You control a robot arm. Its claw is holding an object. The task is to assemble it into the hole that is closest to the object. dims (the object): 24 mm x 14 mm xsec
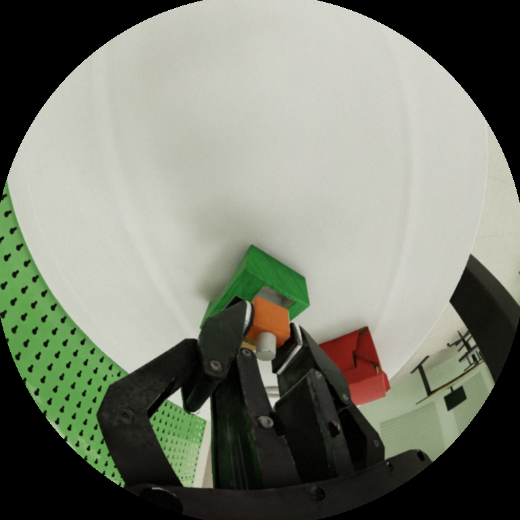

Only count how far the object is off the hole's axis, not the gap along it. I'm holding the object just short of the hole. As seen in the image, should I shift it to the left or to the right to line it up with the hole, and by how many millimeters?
To the right, 3.6 mm

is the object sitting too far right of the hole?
no

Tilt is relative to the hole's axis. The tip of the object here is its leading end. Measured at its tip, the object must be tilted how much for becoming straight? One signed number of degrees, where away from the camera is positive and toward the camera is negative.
-6°

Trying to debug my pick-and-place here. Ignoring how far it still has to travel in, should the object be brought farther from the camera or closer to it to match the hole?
Farther

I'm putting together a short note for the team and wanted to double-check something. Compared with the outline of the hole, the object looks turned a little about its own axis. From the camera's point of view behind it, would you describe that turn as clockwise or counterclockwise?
Counterclockwise

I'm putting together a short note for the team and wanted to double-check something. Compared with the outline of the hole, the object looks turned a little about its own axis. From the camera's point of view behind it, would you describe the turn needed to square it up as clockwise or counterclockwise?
Clockwise
